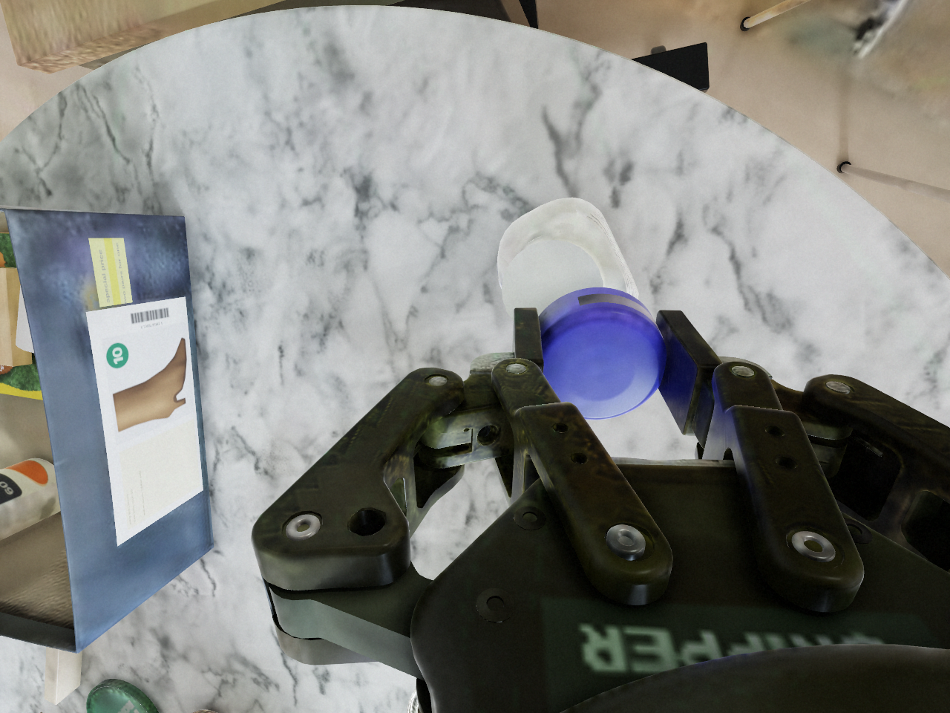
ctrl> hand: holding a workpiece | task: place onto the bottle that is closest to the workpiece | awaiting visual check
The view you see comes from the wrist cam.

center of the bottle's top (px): [551, 291]
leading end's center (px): [591, 342]
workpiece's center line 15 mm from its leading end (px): [598, 367]
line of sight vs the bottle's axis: 9°
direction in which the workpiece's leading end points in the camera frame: [0.05, -0.53, 0.85]
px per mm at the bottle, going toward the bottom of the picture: 2.8
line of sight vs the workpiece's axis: 32°
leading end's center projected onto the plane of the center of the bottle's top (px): [594, 331]
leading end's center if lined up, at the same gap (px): [543, 297]
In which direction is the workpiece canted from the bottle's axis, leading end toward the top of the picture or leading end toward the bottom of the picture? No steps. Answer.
up
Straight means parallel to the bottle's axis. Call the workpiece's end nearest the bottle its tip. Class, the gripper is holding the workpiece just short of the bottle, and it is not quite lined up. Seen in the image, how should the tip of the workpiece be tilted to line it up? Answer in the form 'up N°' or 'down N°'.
down 19°
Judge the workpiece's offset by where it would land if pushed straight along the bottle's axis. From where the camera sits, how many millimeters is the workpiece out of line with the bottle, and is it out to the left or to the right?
15.7 mm, to the right
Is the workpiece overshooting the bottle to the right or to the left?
right
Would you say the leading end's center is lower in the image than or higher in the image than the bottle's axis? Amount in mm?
lower, 14.0 mm
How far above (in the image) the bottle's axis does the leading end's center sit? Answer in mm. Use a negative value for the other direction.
-14.0
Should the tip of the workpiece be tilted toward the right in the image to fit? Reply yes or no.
yes
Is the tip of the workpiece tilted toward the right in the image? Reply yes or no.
no
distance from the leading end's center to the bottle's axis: 21.0 mm
